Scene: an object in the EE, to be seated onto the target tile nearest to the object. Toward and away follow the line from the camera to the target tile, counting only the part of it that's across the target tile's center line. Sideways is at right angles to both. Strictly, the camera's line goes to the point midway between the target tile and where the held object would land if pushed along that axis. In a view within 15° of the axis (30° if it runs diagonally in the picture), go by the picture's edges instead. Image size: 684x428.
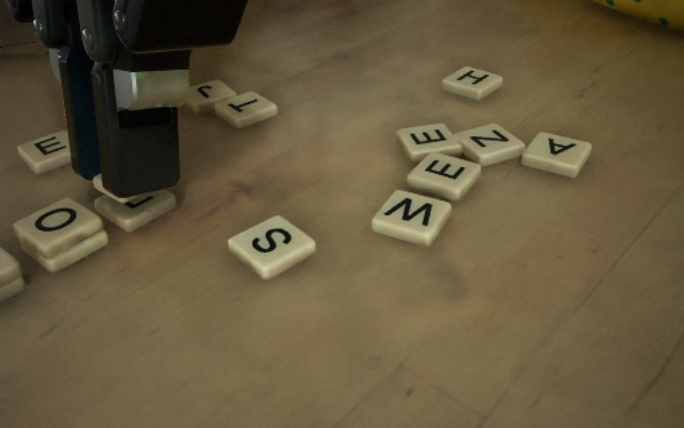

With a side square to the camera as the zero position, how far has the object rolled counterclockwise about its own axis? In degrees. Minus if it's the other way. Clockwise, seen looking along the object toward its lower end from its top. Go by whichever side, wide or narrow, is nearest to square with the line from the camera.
22
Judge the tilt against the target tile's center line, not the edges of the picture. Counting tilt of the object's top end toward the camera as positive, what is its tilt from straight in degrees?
-5°
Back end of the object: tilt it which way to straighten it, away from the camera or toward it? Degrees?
Toward the camera, 5°
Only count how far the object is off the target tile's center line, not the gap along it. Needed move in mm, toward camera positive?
-4 mm
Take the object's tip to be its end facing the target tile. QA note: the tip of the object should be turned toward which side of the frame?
Left
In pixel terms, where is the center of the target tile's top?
[134, 197]
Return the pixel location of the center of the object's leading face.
[135, 182]
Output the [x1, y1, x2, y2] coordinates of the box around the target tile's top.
[91, 174, 176, 222]
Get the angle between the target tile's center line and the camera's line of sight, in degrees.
59
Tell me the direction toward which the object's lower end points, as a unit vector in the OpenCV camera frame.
[0.14, 0.84, 0.53]
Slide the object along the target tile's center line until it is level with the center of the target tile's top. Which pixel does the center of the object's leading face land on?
[140, 202]
